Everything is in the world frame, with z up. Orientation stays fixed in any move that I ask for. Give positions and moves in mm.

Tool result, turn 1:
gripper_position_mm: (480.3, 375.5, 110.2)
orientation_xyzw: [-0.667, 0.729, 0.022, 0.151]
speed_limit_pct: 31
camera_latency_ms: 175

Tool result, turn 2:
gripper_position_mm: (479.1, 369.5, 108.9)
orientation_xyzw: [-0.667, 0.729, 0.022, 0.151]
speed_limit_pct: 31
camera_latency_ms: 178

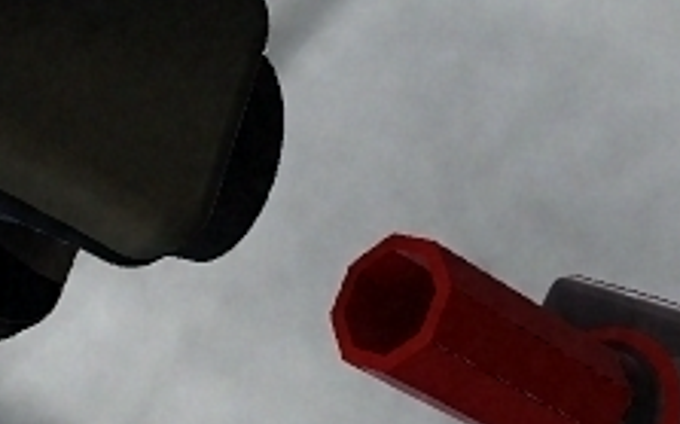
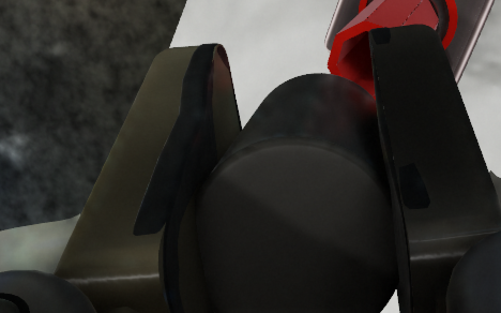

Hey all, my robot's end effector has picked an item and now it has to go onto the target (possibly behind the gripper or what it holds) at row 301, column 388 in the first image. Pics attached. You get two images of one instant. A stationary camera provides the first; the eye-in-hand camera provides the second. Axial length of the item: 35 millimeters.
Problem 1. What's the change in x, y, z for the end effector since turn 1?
(-1.2, -6.0, -1.3)
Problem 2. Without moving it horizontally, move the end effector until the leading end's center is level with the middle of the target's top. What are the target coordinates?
(479.1, 369.5, 86.1)
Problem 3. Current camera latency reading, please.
178 ms
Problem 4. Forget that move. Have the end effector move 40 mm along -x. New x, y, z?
(439.1, 369.5, 108.9)
